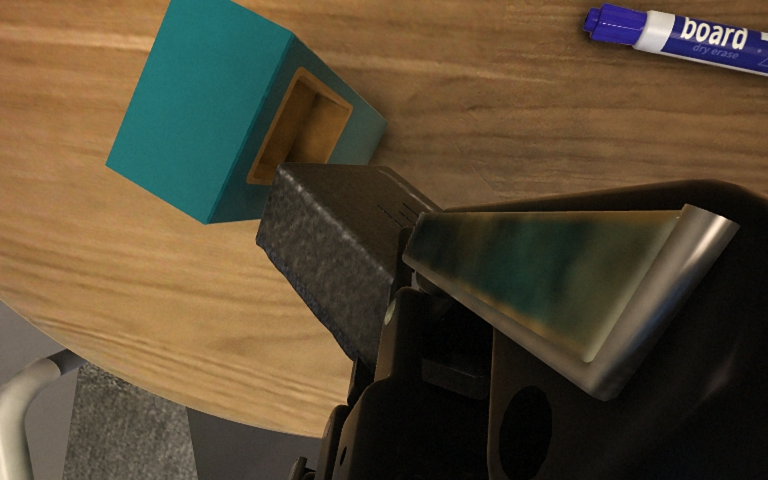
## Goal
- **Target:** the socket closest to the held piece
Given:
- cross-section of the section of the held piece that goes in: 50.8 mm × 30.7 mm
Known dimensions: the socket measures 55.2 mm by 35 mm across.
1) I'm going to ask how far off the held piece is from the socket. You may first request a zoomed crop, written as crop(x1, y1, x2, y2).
crop(40, 30, 420, 410)
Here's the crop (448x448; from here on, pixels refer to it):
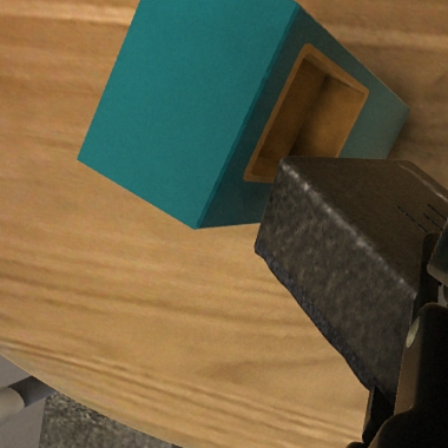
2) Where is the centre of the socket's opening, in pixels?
[315, 129]
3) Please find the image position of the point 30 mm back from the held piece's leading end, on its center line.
[396, 258]
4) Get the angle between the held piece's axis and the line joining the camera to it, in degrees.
50.3°
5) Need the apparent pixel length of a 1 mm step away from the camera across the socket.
1.3
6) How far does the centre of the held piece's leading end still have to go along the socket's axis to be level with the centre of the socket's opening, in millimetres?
16.3 mm
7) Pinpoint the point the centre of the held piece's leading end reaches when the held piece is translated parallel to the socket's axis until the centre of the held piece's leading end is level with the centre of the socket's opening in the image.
[289, 173]
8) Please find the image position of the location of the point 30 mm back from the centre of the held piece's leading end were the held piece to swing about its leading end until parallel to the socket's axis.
[421, 247]
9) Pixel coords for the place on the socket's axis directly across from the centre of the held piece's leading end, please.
[361, 153]
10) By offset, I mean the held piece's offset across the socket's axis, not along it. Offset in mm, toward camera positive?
1.9 mm
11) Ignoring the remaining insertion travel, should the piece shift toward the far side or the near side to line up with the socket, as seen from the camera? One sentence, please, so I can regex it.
It should shift toward the far side.
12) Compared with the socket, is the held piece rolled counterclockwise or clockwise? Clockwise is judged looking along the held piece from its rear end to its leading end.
counterclockwise
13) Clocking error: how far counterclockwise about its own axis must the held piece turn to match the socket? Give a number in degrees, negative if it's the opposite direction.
-17.8
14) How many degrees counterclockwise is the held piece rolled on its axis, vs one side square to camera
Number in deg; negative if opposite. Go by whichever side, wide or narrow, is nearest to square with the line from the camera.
34.1
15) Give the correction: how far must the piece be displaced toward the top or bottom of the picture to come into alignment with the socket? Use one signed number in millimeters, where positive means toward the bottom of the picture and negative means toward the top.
-15.7 mm
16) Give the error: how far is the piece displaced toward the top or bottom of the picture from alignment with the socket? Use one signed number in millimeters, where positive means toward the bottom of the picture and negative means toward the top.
+15.7 mm
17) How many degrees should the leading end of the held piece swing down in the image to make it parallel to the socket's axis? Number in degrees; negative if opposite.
10.1
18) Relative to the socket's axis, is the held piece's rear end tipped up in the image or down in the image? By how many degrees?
down, 10.1°
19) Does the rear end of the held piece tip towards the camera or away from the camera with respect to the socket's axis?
towards
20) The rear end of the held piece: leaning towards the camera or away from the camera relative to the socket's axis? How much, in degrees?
towards, 24.6°
